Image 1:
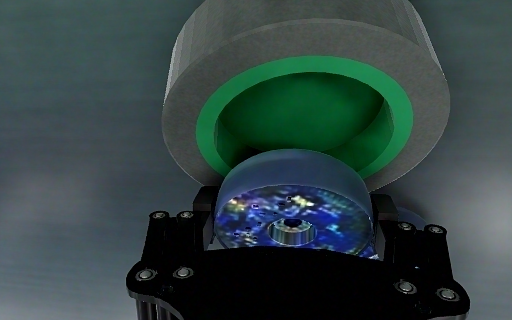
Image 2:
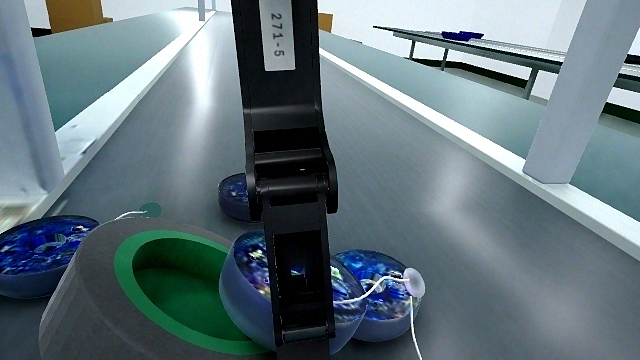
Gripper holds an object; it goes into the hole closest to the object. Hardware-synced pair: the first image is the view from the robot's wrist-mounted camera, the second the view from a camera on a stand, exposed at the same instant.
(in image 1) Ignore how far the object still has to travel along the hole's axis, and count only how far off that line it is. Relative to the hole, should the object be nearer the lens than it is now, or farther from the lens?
Nearer
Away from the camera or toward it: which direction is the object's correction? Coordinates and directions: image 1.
Toward the camera.
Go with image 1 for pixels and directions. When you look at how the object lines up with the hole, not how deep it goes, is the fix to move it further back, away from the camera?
No
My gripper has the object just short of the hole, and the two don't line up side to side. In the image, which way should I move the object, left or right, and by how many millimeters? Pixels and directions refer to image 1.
Right, 5.6 mm
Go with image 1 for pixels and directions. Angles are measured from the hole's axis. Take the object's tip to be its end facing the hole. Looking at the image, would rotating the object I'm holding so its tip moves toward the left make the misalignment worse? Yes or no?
No
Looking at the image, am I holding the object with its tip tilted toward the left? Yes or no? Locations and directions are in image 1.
No
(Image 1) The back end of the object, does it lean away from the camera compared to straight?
No
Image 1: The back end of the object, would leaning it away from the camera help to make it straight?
Yes
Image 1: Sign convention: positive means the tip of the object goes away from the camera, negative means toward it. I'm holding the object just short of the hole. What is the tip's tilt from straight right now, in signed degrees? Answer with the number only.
7
